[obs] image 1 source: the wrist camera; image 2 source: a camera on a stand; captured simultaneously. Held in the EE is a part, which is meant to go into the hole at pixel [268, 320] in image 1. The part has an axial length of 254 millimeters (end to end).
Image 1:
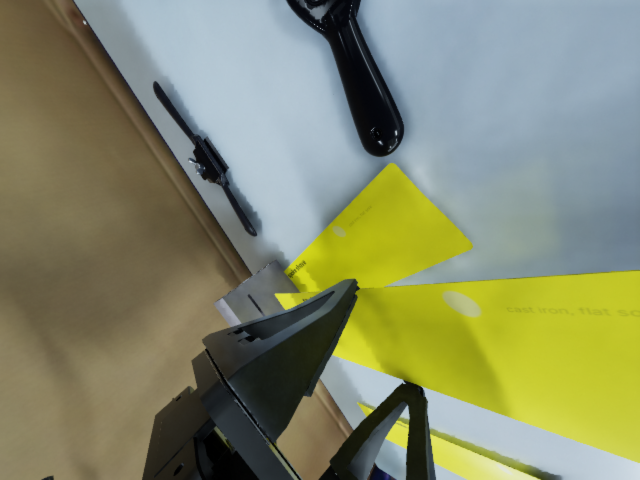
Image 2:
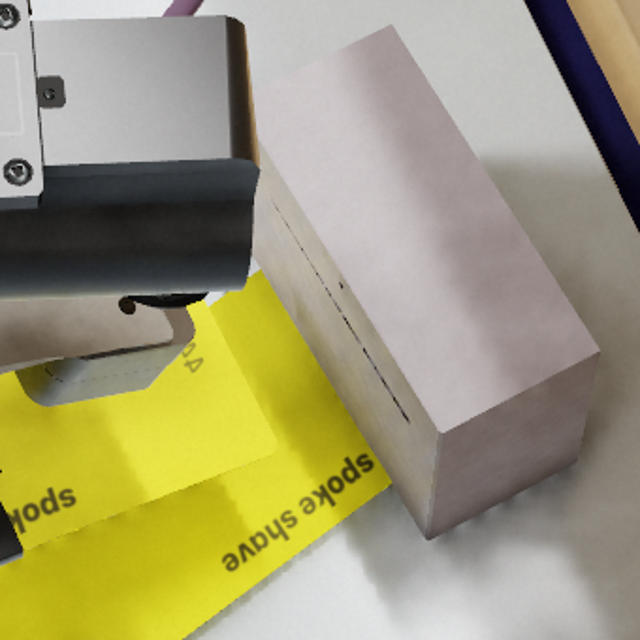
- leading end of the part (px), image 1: [292, 320]
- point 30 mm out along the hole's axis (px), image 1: [279, 318]
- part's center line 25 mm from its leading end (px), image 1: [303, 322]
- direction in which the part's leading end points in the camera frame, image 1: [-0.55, 0.24, 0.80]
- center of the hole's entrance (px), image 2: [339, 310]
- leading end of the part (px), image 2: [222, 335]
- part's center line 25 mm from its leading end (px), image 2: [139, 367]
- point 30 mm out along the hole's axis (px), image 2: [242, 360]
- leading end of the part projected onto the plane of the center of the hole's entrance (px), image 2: [315, 288]
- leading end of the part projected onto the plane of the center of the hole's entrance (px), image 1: [281, 322]
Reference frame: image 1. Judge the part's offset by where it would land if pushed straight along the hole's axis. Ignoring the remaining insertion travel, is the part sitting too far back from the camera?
Yes.
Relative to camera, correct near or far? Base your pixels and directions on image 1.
Near
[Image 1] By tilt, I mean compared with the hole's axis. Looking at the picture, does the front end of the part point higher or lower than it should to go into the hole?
higher
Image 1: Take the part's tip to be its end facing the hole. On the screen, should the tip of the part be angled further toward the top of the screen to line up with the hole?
No
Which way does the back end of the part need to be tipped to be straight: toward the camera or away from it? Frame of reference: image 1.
The back end needs to be tipped away from the camera.
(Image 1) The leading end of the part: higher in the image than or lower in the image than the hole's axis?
lower
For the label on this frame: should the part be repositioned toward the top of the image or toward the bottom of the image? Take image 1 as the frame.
Top
